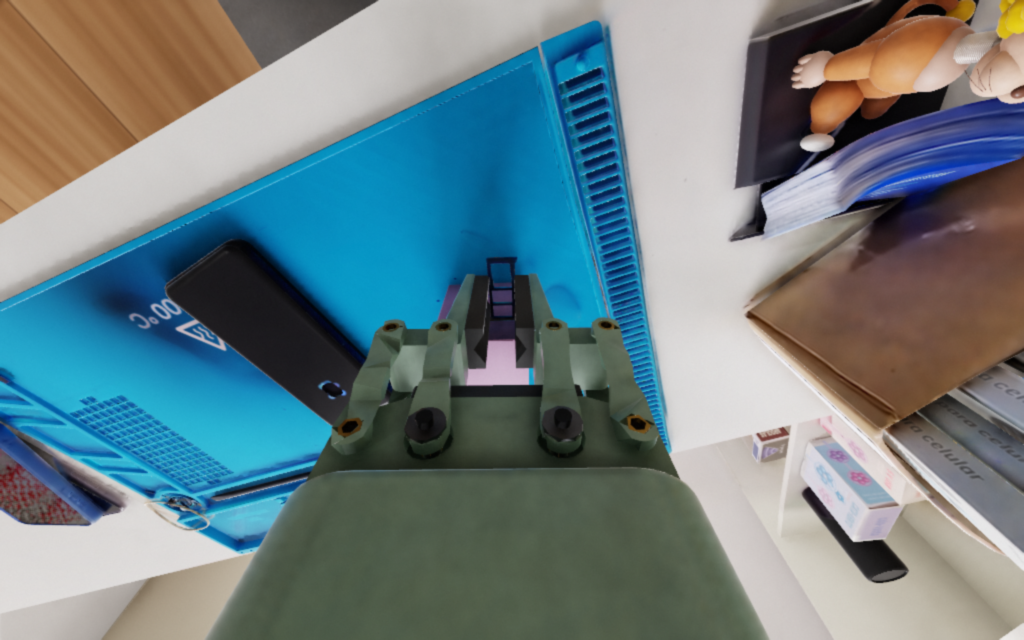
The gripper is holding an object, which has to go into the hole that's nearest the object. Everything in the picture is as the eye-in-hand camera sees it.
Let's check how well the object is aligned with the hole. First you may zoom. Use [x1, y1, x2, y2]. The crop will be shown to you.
[470, 240, 570, 340]
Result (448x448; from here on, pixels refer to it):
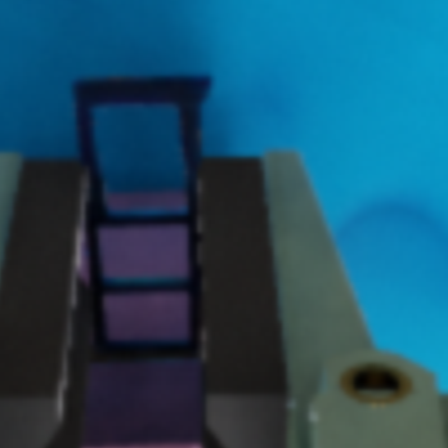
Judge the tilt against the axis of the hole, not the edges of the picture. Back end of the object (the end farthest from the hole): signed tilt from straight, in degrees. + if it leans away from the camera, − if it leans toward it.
-3.8°
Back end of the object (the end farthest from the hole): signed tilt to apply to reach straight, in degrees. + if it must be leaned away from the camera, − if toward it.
3.8°
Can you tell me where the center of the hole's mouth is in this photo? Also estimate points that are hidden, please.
[151, 351]
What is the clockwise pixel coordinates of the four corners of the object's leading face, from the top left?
[95, 347], [203, 344], [203, 351], [95, 354]
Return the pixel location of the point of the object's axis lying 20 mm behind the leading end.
[140, 214]
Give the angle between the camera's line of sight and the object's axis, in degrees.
54.0
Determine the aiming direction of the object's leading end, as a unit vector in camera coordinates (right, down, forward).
[0.04, 0.80, 0.59]
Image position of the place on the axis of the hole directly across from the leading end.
[150, 339]
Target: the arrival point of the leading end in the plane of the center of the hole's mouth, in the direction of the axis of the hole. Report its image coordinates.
[150, 361]
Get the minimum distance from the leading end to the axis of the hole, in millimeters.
2.4
